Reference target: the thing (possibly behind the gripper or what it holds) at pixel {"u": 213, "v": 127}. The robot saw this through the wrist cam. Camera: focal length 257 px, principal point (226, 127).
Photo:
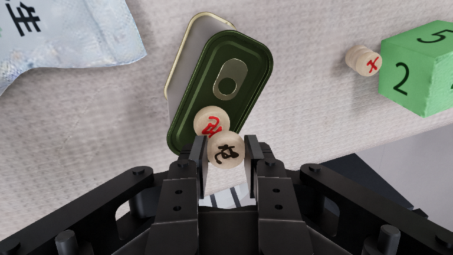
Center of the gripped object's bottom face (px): (225, 145)
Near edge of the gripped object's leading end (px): (220, 130)
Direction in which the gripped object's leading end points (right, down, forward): [-0.02, -0.49, 0.87]
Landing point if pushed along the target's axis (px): (221, 135)
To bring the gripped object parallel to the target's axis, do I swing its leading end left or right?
Left
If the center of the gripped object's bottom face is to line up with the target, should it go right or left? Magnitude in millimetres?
3.5 mm left
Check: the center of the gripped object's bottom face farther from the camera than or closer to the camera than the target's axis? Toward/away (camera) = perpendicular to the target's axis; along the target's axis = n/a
Farther
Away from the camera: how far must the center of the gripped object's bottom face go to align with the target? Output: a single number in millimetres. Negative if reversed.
-8.1
